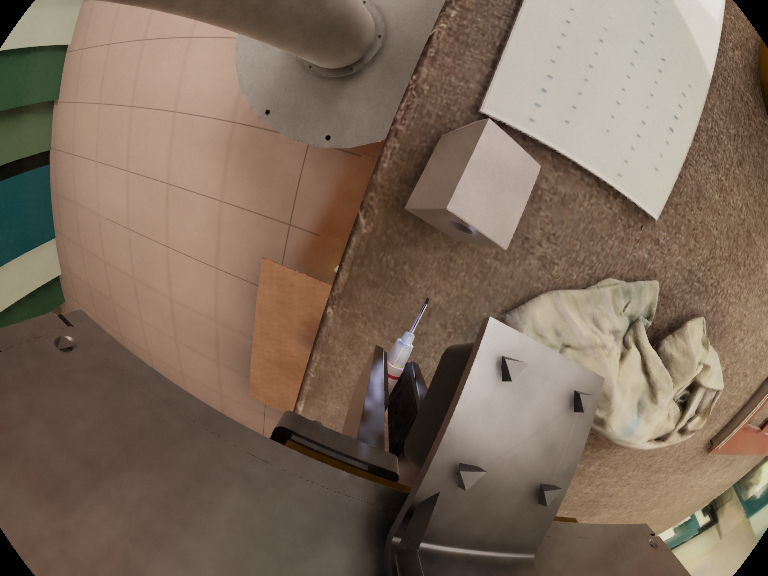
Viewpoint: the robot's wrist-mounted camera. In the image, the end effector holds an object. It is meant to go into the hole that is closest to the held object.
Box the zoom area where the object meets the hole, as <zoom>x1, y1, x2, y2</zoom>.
<zoom>360, 160, 540, 340</zoom>
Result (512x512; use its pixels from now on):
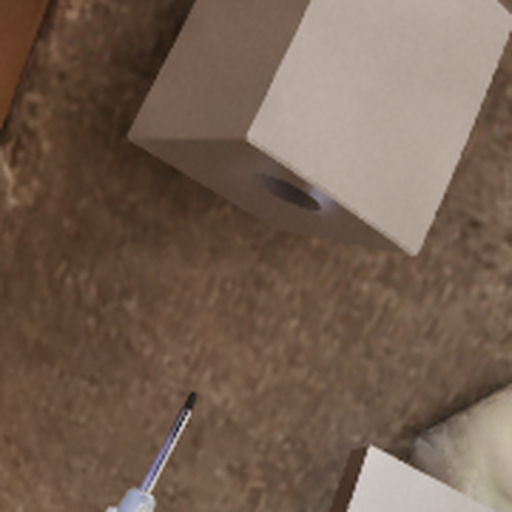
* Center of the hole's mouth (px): [285, 191]
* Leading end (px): [195, 391]
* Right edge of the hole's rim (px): [320, 209]
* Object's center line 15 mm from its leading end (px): [154, 472]
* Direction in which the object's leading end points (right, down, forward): [0.45, -0.89, -0.06]
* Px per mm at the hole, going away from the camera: 1.4
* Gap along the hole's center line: 34 mm
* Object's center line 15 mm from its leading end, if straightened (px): [154, 472]
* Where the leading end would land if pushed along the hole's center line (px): [286, 206]

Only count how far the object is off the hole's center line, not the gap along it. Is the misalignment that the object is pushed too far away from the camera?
Yes

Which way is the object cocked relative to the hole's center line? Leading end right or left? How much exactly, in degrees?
0°
